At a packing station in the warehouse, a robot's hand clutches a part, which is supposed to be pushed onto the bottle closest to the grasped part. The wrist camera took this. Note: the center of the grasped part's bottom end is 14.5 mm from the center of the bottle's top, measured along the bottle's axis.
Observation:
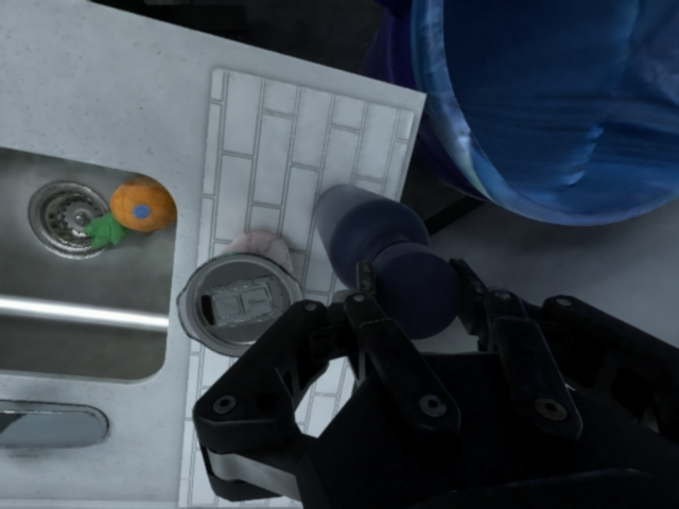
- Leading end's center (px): [406, 280]
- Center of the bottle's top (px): [400, 271]
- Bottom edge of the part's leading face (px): [404, 317]
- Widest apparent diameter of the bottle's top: 63 px
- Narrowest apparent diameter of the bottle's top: 56 px
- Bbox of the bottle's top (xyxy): [369, 240, 430, 299]
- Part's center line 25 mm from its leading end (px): [415, 296]
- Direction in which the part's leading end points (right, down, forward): [0.03, -0.21, 0.98]
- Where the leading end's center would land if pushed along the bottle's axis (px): [397, 272]
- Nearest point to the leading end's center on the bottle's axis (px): [409, 279]
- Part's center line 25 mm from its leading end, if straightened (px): [424, 299]
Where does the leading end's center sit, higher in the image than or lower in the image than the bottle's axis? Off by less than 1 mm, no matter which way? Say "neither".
neither
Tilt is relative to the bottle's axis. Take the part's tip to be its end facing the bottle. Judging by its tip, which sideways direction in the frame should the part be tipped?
Left
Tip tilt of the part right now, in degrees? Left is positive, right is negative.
-10°
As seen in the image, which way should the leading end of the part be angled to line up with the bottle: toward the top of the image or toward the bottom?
top
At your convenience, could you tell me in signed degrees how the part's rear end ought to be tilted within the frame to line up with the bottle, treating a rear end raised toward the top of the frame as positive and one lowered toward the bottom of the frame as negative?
-3°
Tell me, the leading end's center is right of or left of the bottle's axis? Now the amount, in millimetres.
Left, 2 mm
